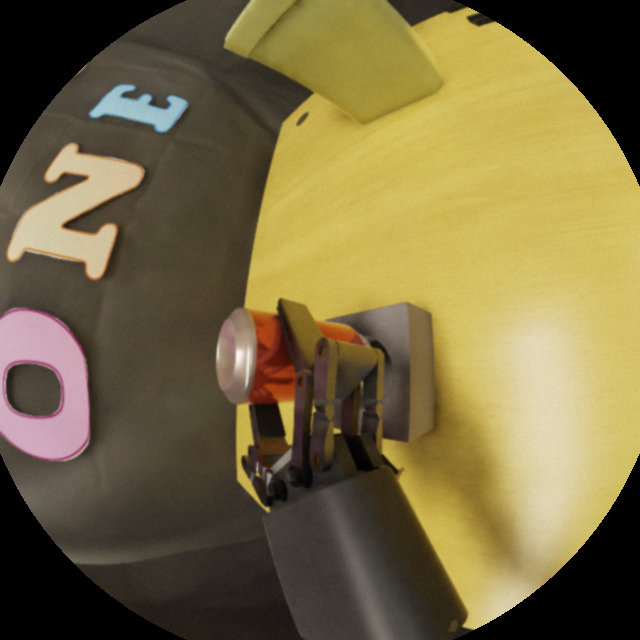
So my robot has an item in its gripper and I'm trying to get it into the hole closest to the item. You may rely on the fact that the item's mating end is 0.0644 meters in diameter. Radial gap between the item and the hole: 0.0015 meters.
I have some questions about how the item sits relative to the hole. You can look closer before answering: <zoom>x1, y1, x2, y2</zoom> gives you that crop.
<zoom>170, 260, 440, 530</zoom>
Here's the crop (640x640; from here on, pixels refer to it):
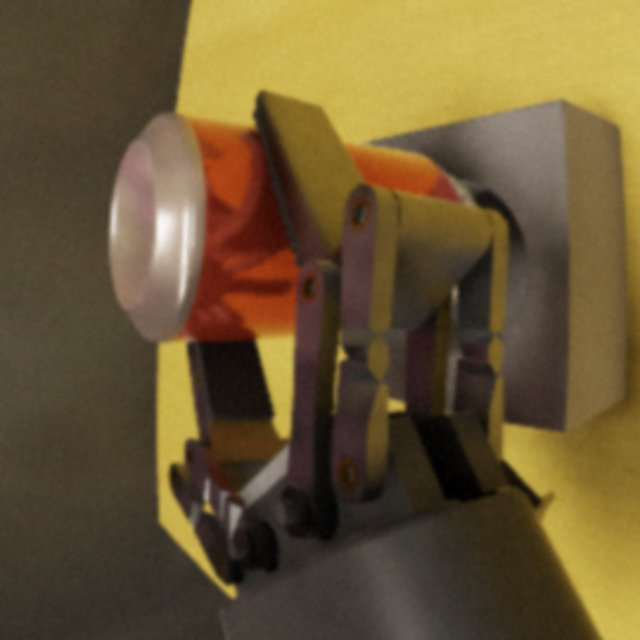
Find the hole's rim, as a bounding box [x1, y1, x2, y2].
[388, 181, 527, 356]
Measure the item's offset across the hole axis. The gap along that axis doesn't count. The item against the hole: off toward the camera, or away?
away
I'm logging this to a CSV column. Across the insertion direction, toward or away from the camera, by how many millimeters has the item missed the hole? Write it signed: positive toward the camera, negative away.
-7.7
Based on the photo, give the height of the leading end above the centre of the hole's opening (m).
0.0039 m
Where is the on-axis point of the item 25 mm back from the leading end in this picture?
(380, 239)
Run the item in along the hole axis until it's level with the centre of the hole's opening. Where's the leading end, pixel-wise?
(436, 240)
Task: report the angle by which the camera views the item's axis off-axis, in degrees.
44°
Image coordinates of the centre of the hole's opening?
(451, 268)
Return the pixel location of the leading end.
(430, 240)
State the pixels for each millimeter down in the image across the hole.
2.6
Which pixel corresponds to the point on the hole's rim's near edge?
(527, 270)
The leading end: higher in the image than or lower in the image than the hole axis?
higher
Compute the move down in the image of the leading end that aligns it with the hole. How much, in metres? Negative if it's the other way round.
0.0108
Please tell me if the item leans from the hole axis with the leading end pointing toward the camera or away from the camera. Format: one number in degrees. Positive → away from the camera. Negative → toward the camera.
-4
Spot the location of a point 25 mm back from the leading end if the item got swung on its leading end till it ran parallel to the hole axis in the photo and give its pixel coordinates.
(383, 238)
